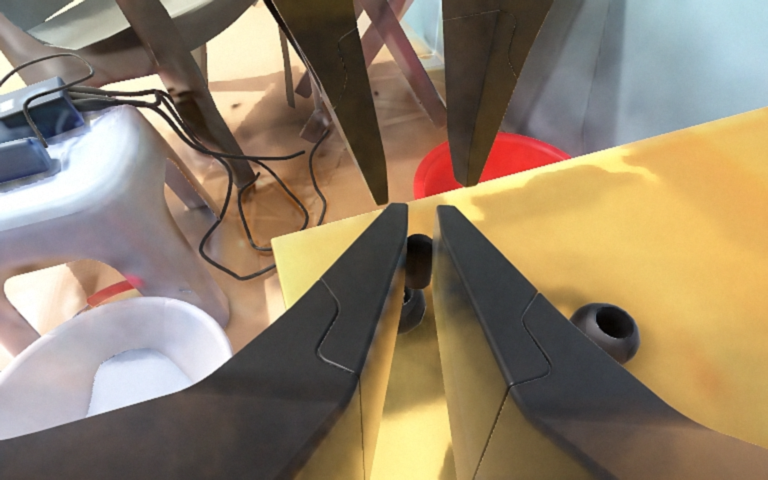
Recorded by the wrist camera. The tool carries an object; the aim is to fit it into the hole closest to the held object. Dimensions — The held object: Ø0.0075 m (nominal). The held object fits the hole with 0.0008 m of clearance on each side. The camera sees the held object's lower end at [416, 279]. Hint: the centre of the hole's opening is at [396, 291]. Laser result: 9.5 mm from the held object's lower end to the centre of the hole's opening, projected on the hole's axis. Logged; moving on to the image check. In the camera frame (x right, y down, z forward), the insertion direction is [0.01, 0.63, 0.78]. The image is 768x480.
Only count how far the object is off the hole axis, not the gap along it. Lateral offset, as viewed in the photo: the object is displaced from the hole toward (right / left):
Right

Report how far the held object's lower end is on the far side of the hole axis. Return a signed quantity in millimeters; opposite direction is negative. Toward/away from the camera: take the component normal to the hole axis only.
-2.0

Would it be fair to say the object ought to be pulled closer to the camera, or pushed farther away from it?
pushed

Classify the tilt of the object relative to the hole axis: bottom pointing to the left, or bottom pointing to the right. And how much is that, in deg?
0°

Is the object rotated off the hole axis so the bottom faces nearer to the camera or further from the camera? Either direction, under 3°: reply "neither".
Nearer

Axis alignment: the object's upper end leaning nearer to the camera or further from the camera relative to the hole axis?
Further
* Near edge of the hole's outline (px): [395, 305]
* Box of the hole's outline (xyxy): [379, 277, 411, 305]
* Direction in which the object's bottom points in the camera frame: [-0.01, 0.76, 0.65]
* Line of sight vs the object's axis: 44°
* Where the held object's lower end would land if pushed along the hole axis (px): [414, 298]
